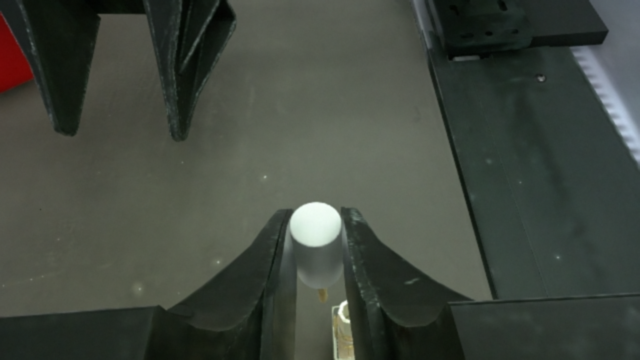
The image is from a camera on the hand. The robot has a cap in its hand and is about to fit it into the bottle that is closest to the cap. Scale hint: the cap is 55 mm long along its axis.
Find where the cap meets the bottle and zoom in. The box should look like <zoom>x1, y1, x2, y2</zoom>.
<zoom>270, 250, 380, 360</zoom>
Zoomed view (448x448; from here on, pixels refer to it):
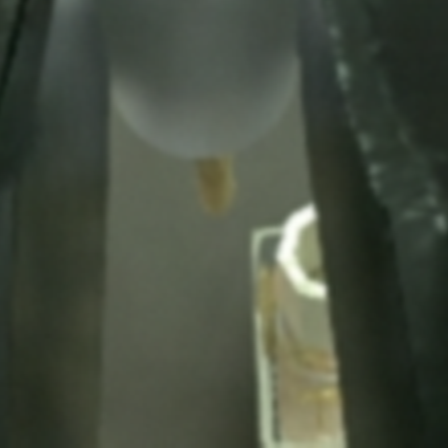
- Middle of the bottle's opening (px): (330, 250)
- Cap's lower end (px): (217, 203)
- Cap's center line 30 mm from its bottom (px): (201, 55)
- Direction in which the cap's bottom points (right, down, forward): [0.05, 0.60, 0.80]
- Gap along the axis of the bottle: 28.5 mm
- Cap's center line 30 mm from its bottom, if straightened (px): (197, 60)
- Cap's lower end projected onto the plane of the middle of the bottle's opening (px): (232, 306)

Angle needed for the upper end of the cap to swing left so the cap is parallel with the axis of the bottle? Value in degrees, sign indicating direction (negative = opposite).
0.8

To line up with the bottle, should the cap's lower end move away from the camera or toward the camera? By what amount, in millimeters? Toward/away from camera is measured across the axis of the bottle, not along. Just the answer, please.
Away, 5.2 mm

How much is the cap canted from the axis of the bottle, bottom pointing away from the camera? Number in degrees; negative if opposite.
-0.7

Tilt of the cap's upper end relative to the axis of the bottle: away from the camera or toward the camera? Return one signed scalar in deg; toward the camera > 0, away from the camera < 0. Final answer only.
-0.7
